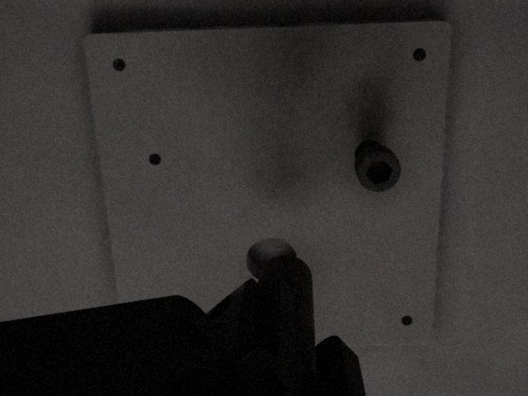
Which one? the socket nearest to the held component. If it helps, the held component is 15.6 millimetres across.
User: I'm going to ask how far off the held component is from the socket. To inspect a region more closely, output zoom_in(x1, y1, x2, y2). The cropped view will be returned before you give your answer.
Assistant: zoom_in(220, 150, 390, 320)
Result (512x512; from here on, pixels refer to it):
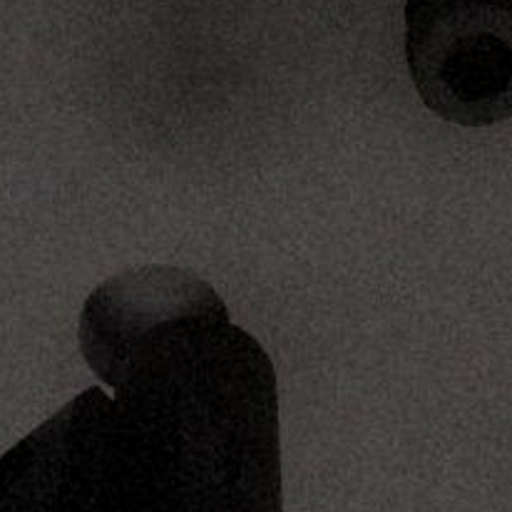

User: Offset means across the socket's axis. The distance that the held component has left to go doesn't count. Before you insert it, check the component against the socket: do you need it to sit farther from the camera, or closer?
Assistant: Farther

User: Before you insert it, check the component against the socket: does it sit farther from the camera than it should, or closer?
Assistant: Closer

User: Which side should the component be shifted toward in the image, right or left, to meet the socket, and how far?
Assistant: Left, 5 mm

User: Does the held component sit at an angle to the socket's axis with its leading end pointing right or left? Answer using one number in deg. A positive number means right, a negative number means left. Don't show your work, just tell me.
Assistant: 0.9

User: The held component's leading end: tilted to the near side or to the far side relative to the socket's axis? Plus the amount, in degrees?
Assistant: near side, 0.9 deg

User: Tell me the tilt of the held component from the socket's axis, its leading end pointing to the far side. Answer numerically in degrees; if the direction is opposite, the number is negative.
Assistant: -0.9

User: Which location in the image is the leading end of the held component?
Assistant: (196, 386)

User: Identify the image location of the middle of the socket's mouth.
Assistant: (154, 332)

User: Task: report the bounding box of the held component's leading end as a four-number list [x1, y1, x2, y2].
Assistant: [116, 314, 276, 456]

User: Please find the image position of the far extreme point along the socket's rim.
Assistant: (152, 400)

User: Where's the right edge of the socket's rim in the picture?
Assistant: (230, 335)

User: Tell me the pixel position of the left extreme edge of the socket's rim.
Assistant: (78, 330)

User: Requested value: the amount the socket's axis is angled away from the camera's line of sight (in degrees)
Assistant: 25.6 deg

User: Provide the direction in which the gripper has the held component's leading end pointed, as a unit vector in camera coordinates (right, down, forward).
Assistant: [0.05, -0.35, 0.93]

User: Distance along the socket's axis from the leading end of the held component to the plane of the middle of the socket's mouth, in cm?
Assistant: 2.6 cm

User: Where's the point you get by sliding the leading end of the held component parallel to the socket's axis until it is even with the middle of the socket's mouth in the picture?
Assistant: (197, 278)
